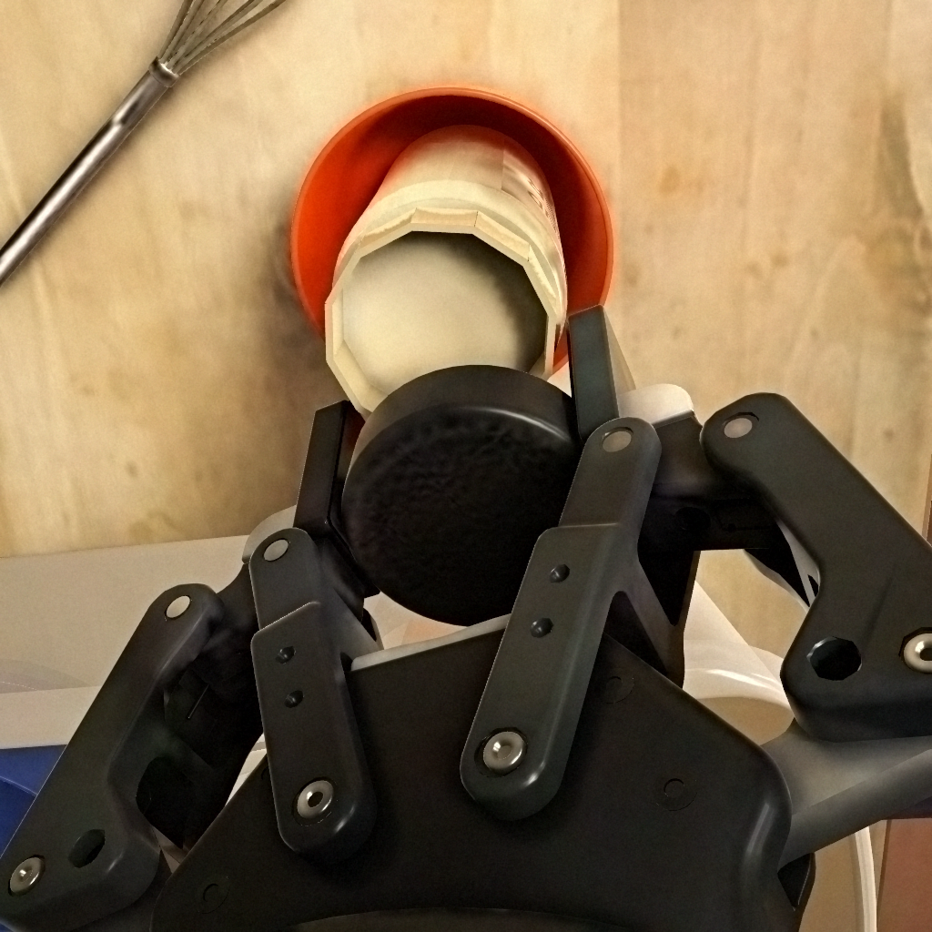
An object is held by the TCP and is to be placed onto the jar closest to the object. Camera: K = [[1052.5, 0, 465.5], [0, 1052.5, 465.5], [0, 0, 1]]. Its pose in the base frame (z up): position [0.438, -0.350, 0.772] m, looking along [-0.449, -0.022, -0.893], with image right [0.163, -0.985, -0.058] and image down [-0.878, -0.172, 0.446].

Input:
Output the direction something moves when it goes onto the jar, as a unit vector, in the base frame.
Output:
[0.00, 0.00, -1.00]

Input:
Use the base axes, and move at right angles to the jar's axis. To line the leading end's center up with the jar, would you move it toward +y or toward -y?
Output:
+y

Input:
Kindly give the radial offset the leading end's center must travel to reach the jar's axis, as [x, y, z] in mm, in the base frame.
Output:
[23.9, 11.9, 0.0]

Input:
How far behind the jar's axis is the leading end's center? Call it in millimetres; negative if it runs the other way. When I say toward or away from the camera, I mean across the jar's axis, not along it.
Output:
24.2

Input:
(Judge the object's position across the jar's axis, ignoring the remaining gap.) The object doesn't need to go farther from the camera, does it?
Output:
No, it doesn't.

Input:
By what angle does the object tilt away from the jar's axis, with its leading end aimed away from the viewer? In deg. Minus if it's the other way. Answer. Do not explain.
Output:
-7

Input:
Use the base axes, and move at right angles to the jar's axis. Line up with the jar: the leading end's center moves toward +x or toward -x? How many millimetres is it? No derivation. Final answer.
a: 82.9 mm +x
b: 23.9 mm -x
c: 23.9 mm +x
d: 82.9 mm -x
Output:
c
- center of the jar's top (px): (439, 339)
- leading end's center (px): (480, 478)
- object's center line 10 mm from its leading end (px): (478, 509)
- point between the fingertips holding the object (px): (474, 388)
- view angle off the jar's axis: 20°
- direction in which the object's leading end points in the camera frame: [0.06, -0.56, 0.83]
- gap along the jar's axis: 5.1 mm
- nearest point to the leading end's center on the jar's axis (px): (437, 349)
